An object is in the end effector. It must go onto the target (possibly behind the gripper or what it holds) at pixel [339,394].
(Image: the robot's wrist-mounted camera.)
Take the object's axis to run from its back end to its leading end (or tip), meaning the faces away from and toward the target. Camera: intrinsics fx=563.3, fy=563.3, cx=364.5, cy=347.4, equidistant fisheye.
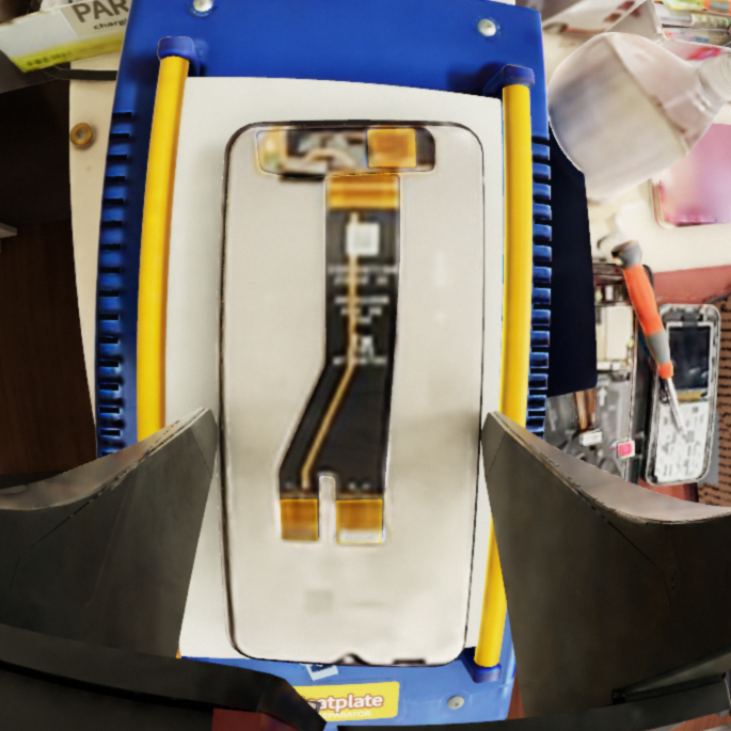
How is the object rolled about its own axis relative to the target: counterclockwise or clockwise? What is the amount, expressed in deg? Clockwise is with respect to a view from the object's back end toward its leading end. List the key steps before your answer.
Across its leading end, its midline runs from (216, 404) to (481, 410)
Matched to the target, that would run from (216, 402) to (481, 411)
So it's rolled about 1° counterclockwise
Answer: Counterclockwise, 1°

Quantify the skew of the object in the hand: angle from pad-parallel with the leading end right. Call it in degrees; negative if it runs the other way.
0

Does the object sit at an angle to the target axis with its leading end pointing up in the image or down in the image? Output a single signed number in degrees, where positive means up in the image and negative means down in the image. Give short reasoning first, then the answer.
Leading end at (348, 408)
10 mm back along its center line: (346, 413)
If it were straight, that would be at (352, 414)
The difference has a component of 1.0 px up in the image
At about 3.84 px/mm, that's 1.0 / 3.84 = 0.3 mm
Its back end leans asin(0.3 / 10) = 2° that way, so its leading end points down in the image
Answer: -2

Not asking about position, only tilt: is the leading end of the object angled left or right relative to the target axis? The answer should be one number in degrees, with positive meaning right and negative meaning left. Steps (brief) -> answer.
Leading end at (348, 408)
10 mm back along its center line: (346, 413)
If it were straight, that would be at (352, 414)
The difference has a component of 6.0 px left
At about 3.87 px/mm, that's 6.0 / 3.87 = 1.6 mm
Its back end leans asin(1.6 / 10) = 9° that way, so its leading end points right
Answer: 9
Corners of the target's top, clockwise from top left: (181, 66), (511, 94), (481, 661), (176, 672)
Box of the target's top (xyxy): [176, 66, 511, 672]
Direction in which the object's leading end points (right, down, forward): [0.00, -0.02, 1.00]

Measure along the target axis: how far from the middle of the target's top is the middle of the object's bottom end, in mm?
Hard to tell when looking along the axis: about 15 to 34 mm. A look from the side would settle it.
